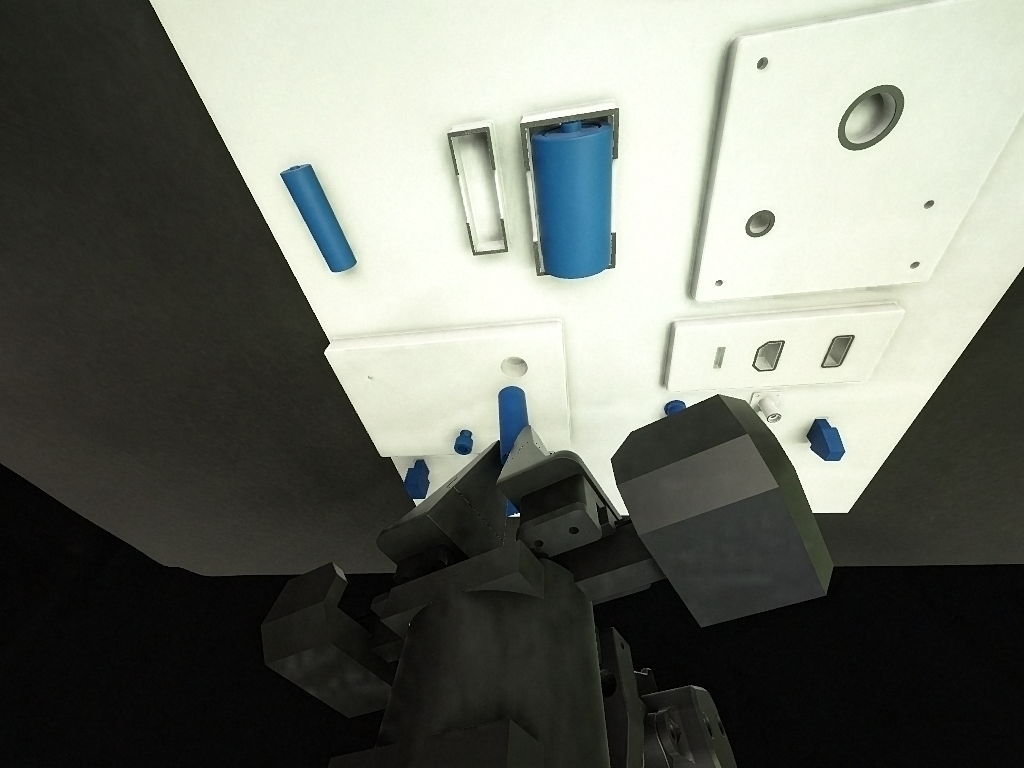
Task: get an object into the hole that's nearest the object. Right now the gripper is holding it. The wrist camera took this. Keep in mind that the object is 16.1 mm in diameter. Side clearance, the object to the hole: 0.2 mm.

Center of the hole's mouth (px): (514, 367)
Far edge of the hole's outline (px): (512, 378)
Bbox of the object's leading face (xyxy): [498, 385, 525, 405]
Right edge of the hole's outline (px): (527, 369)
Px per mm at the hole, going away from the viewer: 1.3
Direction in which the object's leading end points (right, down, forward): [-0.06, -0.64, 0.76]
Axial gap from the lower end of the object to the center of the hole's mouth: 0.021 m
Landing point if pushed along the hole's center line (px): (514, 373)
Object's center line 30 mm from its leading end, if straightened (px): (507, 433)
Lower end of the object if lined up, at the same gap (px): (511, 389)
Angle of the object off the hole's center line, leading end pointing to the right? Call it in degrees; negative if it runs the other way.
-7
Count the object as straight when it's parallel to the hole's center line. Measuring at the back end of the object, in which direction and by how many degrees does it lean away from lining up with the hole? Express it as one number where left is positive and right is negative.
-7°
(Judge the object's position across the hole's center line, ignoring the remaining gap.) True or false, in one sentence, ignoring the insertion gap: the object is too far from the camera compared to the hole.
True, it is too far from the camera.
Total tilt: 8°
